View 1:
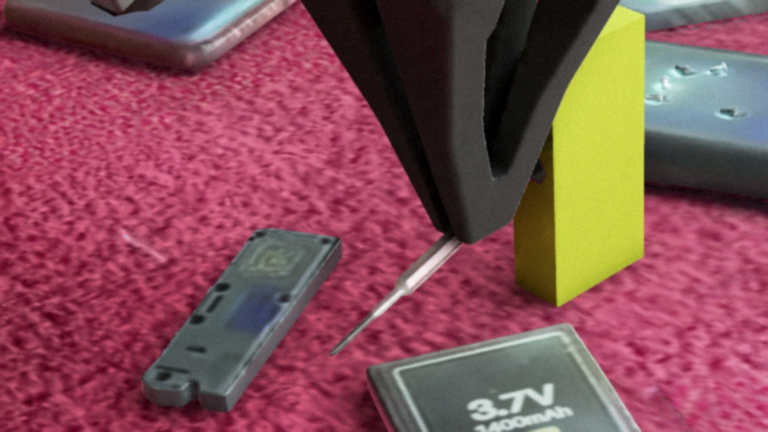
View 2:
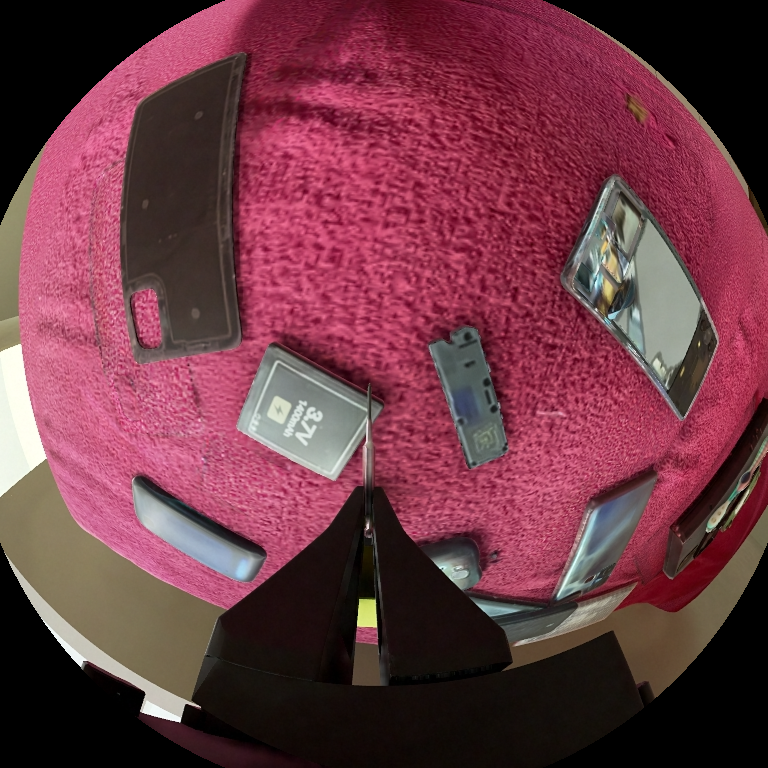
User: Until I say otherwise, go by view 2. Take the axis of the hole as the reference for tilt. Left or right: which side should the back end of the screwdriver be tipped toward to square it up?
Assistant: Right
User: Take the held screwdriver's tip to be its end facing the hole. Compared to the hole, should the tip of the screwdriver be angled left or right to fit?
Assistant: Left.
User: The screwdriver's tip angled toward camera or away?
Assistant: toward
